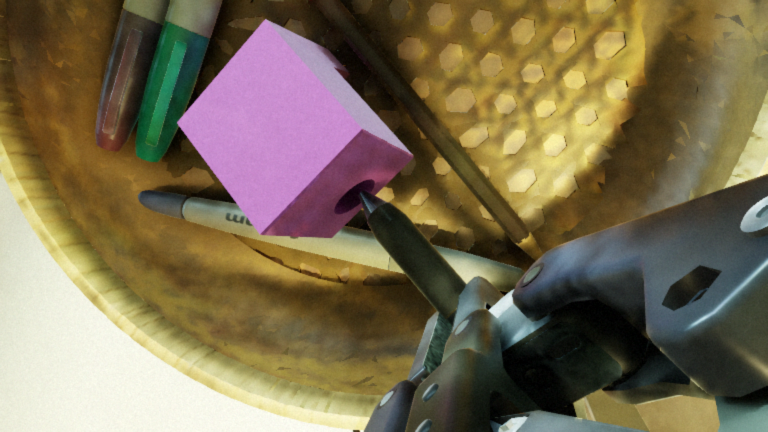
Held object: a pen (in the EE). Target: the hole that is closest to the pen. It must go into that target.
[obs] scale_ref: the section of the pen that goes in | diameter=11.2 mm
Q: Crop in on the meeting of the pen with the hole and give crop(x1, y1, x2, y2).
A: crop(310, 160, 460, 310)
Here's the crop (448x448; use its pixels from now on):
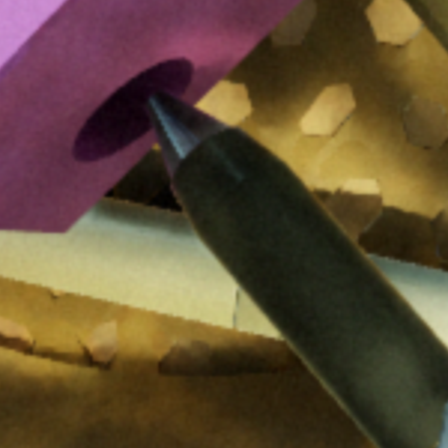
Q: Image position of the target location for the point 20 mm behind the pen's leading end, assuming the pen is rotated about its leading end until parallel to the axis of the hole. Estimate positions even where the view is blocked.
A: (280,248)
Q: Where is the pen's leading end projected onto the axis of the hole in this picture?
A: (135,113)
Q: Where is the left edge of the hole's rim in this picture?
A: (75,159)
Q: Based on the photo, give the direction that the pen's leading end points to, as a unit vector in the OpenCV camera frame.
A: [-0.62, -0.73, 0.29]
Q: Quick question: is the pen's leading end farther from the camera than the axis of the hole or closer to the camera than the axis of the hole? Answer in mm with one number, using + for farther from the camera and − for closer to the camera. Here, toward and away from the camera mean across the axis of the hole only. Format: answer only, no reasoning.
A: -0.2
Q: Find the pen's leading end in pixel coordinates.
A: (153,97)
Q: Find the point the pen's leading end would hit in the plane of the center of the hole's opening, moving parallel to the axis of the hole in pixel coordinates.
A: (151,94)
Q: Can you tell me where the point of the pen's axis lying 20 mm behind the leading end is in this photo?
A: (281,247)
